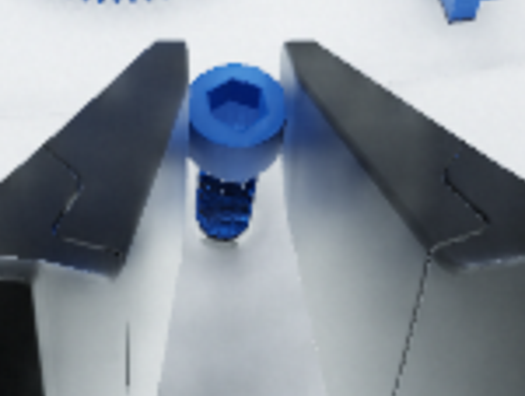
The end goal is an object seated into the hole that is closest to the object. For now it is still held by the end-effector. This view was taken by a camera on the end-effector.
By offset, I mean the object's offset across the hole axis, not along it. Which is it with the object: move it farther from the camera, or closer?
Move it farther from the camera, 2.1 mm.
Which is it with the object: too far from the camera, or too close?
Too close to the camera, 2.1 mm.
